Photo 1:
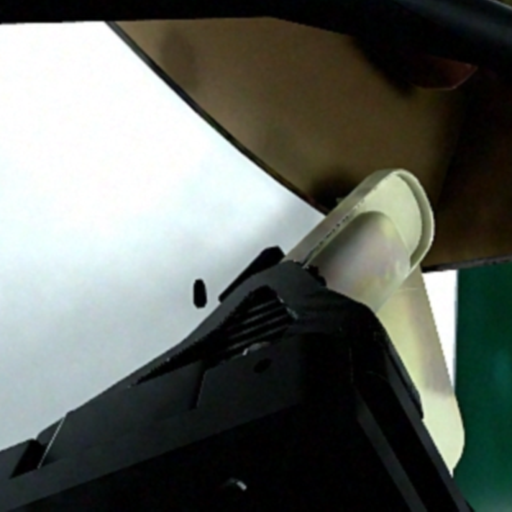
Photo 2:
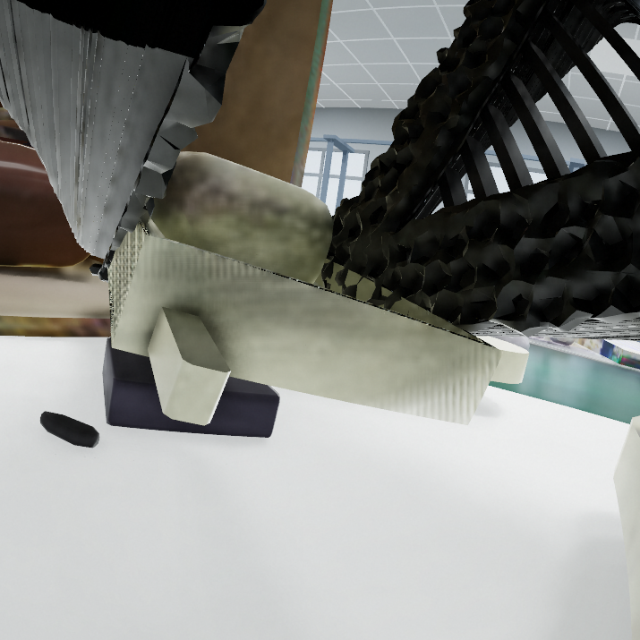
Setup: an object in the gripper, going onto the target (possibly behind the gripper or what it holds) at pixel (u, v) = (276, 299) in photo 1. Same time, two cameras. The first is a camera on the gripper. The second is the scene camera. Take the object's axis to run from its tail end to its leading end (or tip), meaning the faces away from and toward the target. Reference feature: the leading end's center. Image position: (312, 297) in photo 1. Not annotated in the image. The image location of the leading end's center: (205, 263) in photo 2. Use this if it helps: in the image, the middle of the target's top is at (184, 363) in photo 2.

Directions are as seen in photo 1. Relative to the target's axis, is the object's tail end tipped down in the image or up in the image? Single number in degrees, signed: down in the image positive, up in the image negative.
11

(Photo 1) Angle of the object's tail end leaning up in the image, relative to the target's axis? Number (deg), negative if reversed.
-11

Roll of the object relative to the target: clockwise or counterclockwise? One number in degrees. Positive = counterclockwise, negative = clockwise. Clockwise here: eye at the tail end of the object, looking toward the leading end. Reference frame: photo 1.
1

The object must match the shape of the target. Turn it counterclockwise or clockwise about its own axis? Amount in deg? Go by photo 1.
1° clockwise

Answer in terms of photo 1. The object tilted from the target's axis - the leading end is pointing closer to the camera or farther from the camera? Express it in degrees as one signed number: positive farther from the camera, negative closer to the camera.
2

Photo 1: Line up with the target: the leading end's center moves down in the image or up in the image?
Up

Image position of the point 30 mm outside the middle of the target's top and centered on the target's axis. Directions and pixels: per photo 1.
(342, 291)

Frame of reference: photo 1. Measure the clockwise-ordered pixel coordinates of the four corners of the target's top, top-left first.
(279, 243), (320, 302), (274, 359), (228, 296)

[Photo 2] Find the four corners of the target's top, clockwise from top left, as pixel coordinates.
(105, 335), (234, 350), (285, 397), (110, 381)

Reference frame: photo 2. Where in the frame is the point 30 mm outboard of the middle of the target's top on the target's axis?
(214, 182)

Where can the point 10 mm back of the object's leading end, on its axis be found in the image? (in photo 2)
(225, 204)

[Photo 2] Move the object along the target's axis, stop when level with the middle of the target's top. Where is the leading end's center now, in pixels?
(188, 364)

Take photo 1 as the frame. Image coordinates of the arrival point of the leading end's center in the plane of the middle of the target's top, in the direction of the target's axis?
(277, 301)
